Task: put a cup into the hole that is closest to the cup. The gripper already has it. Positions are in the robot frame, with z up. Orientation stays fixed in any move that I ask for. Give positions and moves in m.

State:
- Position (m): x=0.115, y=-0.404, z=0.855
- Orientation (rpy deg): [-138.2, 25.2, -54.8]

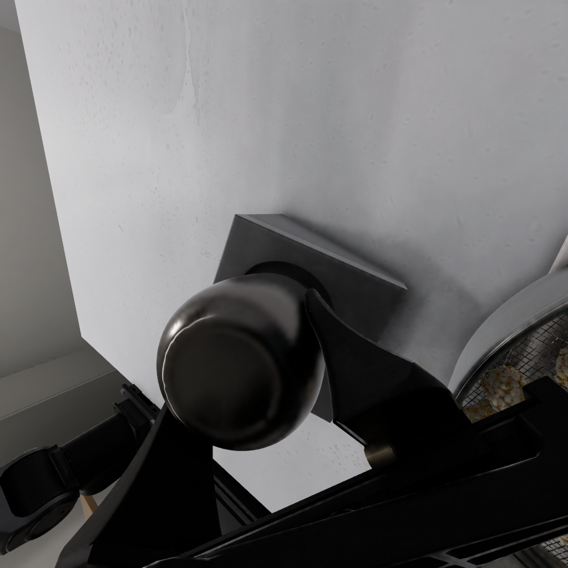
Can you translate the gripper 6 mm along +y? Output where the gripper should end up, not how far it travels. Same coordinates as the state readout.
x=0.115, y=-0.398, z=0.855
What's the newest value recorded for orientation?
[-138.2, 25.2, -54.8]
